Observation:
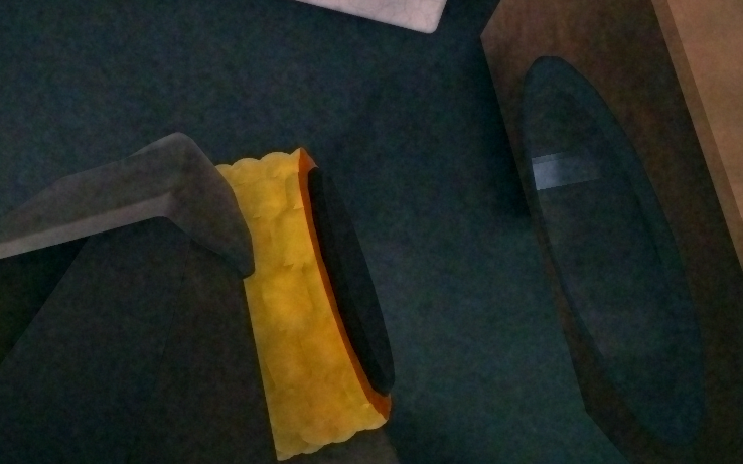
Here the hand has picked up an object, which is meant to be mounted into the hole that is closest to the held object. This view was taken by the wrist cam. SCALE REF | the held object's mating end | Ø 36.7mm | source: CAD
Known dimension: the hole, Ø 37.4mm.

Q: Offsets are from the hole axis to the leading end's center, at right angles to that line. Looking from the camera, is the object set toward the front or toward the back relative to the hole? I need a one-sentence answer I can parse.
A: It is set toward the front.
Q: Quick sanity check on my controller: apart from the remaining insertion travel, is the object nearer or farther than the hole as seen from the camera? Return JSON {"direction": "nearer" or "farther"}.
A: {"direction": "nearer"}
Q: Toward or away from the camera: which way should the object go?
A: Away from the camera
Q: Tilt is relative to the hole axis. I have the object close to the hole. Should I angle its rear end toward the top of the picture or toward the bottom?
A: Top
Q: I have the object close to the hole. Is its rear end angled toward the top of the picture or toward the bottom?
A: Bottom
